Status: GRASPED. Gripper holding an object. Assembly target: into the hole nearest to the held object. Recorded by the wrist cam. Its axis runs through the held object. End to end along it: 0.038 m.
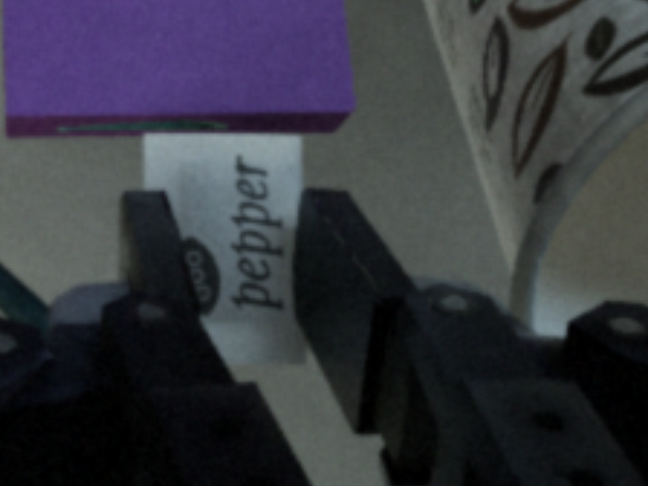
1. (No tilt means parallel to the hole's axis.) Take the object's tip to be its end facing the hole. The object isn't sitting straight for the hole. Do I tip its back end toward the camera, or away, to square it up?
Toward

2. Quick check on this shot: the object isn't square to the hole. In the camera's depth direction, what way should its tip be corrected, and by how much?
Away from the camera, 6°

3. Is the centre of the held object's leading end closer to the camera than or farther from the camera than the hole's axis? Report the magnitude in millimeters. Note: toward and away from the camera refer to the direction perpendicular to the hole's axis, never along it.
Closer, 11 mm

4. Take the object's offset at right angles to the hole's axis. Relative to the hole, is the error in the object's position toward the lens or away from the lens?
Toward the lens

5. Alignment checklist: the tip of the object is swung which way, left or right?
right

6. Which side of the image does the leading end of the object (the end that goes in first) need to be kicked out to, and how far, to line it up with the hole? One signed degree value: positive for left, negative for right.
3°
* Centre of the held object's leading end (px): (223, 134)
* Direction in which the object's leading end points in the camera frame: [0.00, -0.99, 0.14]

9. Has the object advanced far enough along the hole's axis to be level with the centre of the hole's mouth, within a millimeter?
No
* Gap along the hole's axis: 6 mm
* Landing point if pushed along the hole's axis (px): (220, 98)
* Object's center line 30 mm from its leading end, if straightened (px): (237, 311)
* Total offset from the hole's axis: 18 mm
